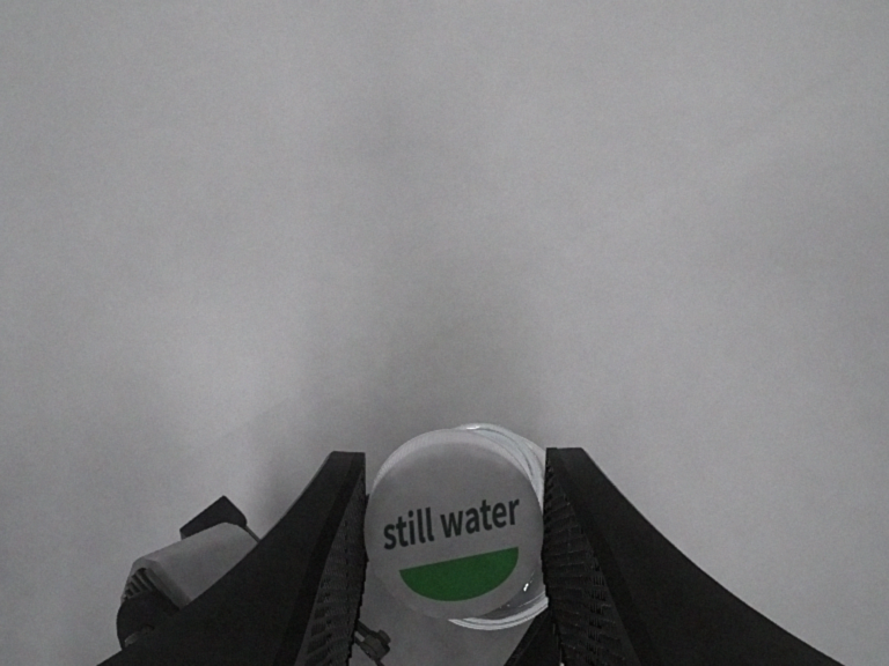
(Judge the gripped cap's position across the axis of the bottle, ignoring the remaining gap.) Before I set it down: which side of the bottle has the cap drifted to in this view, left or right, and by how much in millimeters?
Left, 4.8 millimeters

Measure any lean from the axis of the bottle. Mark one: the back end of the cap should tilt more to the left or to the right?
left

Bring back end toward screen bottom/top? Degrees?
Toward screen top, 26°

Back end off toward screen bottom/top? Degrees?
Toward screen bottom, 26°

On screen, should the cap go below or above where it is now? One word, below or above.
above

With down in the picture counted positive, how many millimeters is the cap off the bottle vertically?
8.8 mm
